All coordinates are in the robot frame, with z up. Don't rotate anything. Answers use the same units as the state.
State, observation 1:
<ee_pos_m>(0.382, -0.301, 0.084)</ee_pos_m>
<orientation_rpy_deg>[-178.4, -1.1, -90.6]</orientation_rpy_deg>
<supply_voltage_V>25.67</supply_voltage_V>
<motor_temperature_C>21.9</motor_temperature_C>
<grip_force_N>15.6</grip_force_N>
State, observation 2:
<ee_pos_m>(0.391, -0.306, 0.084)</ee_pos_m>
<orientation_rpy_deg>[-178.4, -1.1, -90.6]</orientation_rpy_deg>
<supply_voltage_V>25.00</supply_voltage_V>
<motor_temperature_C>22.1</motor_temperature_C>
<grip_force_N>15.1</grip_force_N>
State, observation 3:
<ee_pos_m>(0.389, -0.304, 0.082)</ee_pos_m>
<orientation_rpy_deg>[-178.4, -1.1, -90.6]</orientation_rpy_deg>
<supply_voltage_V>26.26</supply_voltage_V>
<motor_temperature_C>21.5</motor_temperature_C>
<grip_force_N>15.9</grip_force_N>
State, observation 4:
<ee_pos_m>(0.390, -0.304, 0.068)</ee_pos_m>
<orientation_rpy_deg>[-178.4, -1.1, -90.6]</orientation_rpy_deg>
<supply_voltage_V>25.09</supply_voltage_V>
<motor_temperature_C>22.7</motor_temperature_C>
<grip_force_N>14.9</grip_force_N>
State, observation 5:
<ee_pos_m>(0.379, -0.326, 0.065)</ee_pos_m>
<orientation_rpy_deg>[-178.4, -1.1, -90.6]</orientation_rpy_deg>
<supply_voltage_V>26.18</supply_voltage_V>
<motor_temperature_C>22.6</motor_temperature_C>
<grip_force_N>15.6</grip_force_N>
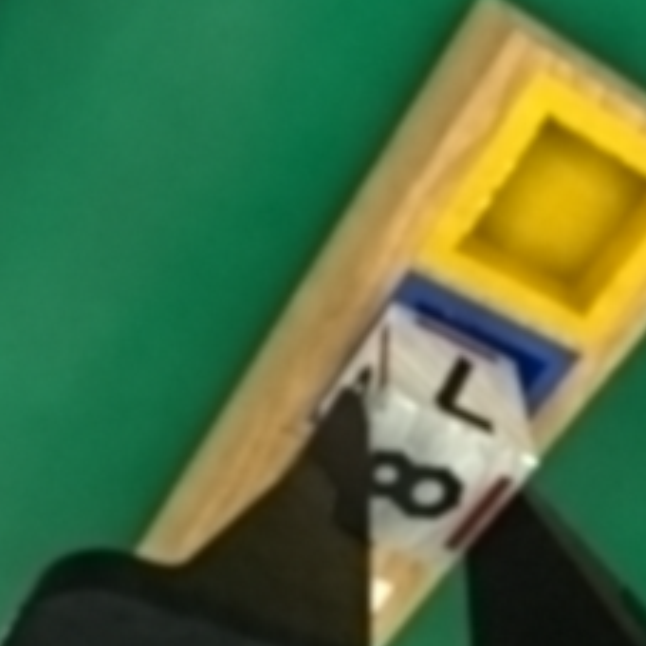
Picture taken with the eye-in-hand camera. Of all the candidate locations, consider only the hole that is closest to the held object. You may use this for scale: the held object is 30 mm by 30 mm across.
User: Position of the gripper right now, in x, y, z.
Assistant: (0.379, -0.326, 0.065)
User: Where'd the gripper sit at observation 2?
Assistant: (0.391, -0.306, 0.084)
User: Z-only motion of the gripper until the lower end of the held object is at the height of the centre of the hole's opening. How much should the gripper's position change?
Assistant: (0.000, 0.000, -0.001)
